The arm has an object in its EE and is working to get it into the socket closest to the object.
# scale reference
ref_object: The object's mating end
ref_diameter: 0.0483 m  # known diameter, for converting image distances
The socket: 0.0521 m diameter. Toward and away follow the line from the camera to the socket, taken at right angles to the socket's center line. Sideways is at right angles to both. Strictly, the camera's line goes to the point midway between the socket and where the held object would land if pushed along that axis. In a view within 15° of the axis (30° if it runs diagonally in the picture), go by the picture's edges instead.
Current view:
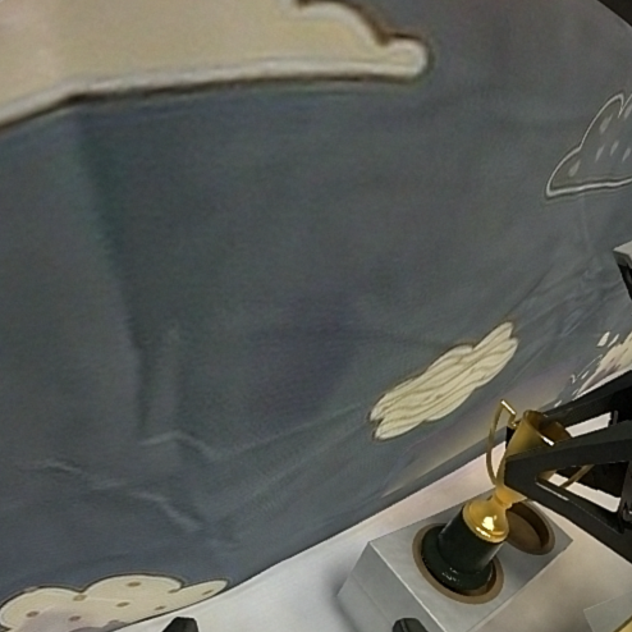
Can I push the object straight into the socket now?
No. Tilt the object's rear end 2° to the left, pivoting on its leading end. Move the object 0.0029 m to the right and 0.0030 m further from the camera. Then guide it straight in.
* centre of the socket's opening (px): [459, 561]
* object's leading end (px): [456, 557]
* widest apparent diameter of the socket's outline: 85 px
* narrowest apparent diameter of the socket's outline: 56 px
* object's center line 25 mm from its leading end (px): [479, 529]
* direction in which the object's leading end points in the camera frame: [-0.29, 0.80, 0.53]
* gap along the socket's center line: 0.0034 m
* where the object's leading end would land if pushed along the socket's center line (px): [453, 560]
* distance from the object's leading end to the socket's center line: 0.0042 m
